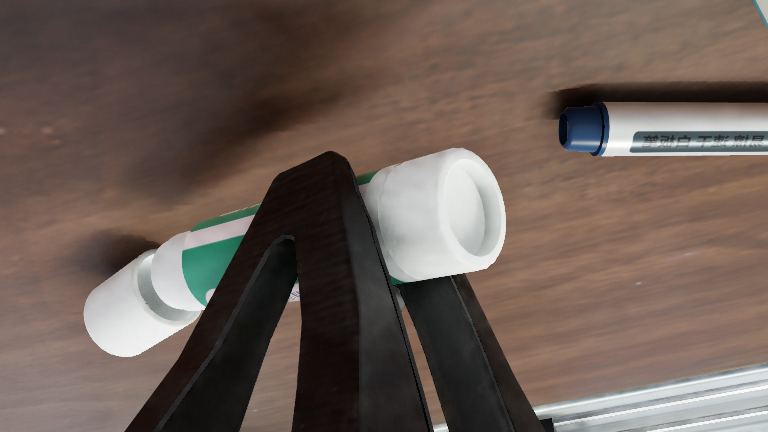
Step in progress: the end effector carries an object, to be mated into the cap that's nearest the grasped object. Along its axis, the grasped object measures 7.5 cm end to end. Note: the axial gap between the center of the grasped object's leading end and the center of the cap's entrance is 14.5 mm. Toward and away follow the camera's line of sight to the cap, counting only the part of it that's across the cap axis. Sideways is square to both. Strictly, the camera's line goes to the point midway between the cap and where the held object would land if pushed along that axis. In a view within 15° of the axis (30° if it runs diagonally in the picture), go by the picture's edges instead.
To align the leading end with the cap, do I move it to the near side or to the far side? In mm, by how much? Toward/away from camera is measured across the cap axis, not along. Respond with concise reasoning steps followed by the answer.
Leading end at (178, 274), cap at (169, 286)
Gap along the axis ≈ 14.5 mm
Pushed straight in, it lands at (140, 300)
Its miss has a component of 31.8 px to the near side
Scale that way ≈ 3.48 px/mm
Offset = 31.8 / 3.48 = 9.1 mm
Answer: 9.1 mm to the far side

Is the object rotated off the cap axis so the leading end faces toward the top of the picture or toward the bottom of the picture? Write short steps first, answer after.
Leading end at (178, 274)
50 mm back along its center line: (351, 235)
If it were straight, that would be at (343, 163)
The difference has a component of 63.0 px toward the bottom of the picture
At about 5.74 px/mm, that's 63.0 / 5.74 = 11.0 mm
Its tail end leans asin(11.0 / 50) = 13° that way, so its leading end points toward the top of the picture
Answer: up

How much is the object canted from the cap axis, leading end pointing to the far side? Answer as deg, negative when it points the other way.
9
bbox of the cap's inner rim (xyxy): [137, 253, 199, 321]
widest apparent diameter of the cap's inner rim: 73 px
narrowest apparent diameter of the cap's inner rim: 55 px
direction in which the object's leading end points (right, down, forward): [-0.75, 0.18, 0.63]
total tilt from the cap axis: 16°
